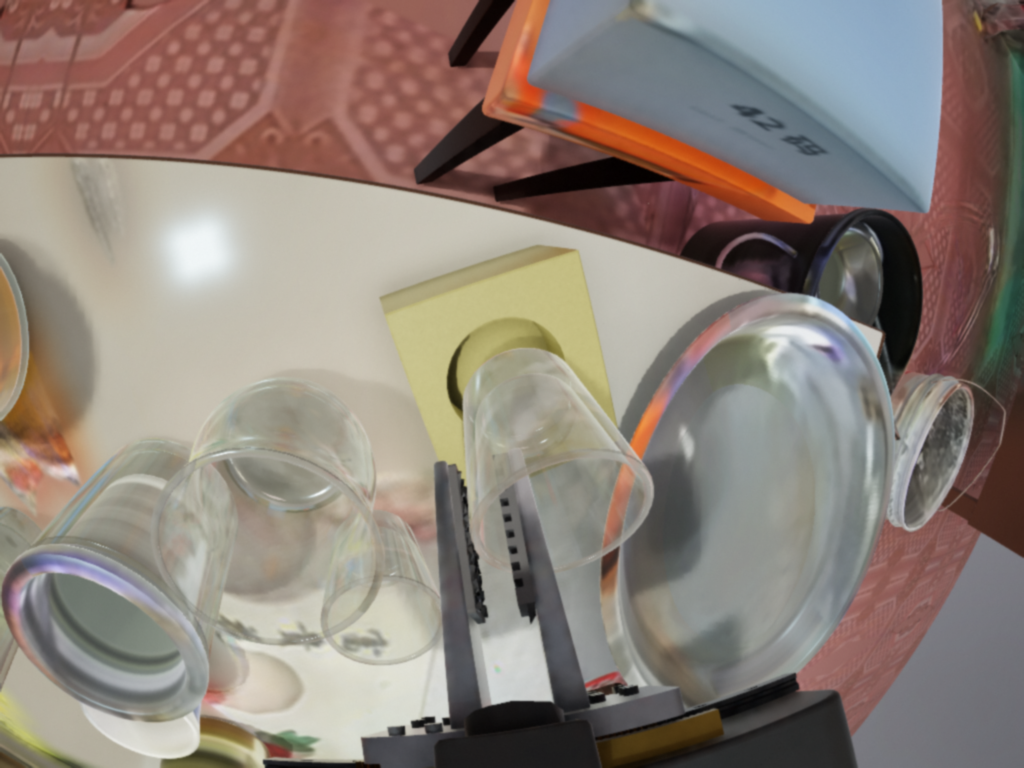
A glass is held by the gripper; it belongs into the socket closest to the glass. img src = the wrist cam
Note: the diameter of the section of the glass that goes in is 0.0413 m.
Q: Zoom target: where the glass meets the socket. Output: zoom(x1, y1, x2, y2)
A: zoom(360, 200, 690, 530)
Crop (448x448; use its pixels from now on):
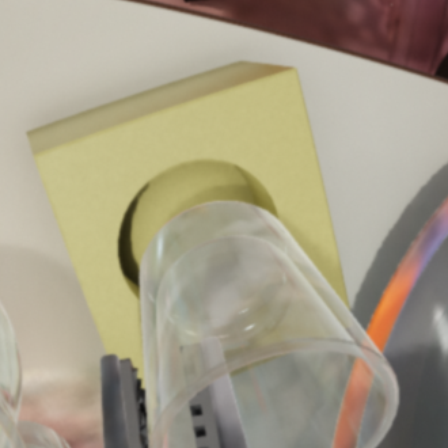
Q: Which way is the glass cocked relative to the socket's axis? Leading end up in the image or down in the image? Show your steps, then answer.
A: Leading end at [215, 264]
50 mm back along its center line: [273, 419]
If it were straight, that would be at [300, 351]
The difference has a component of 71.7 px down in the image
At about 4.69 px/mm, that's 71.7 / 4.69 = 15.3 mm
Its tail end leans asin(15.3 / 50) = 18° that way, so its leading end points up in the image
So: up
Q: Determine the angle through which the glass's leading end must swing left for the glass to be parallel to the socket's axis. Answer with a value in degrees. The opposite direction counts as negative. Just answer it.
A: 4
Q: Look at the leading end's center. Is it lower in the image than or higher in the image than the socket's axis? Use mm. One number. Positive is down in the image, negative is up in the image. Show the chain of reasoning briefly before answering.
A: Leading end at [215, 264], socket at [201, 242]
Gap along the axis ≈ 7.0 mm
Pushed straight in, it lands at [207, 255]
Its miss has a component of 13.1 px down in the image
Scale that way ≈ 3.78 px/mm
Offset = 13.1 / 3.78 = 3.5 mm
So: 3.5
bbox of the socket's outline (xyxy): [117, 159, 279, 321]
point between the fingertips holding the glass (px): [165, 374]
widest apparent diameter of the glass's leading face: 154 px
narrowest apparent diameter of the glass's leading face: 119 px
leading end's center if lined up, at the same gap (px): [209, 251]
